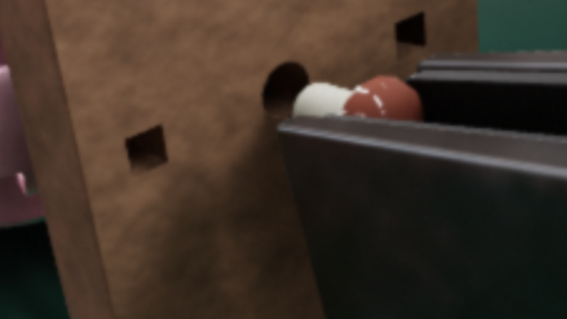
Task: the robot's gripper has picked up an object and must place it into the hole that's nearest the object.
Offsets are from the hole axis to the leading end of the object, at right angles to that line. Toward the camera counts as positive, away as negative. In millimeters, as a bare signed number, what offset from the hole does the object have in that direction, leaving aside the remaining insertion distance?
-1.1
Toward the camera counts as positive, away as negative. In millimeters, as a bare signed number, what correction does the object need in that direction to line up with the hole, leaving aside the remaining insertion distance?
1.1
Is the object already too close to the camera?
No
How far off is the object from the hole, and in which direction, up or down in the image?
1.1 mm down
